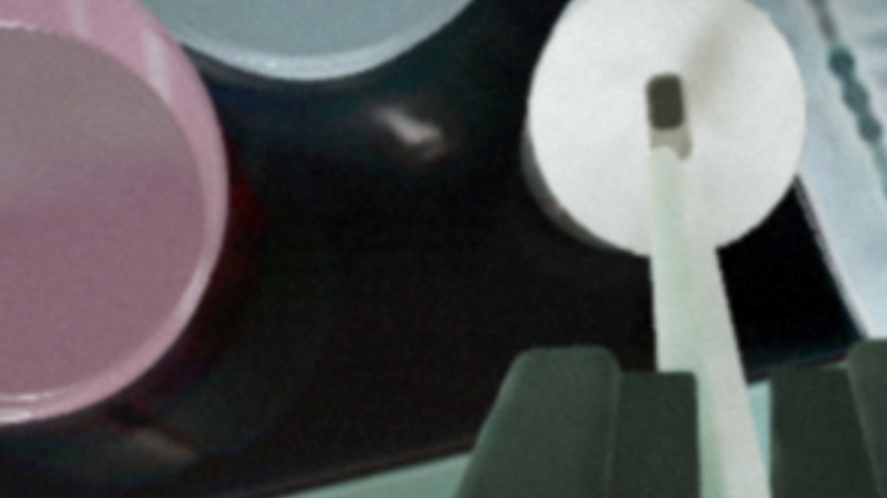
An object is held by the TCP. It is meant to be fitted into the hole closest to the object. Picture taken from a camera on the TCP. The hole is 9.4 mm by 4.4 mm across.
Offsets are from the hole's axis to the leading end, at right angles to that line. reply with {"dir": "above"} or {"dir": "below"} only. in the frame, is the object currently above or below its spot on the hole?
{"dir": "below"}
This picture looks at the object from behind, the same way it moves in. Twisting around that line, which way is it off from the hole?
Counterclockwise.
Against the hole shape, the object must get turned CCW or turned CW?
CW
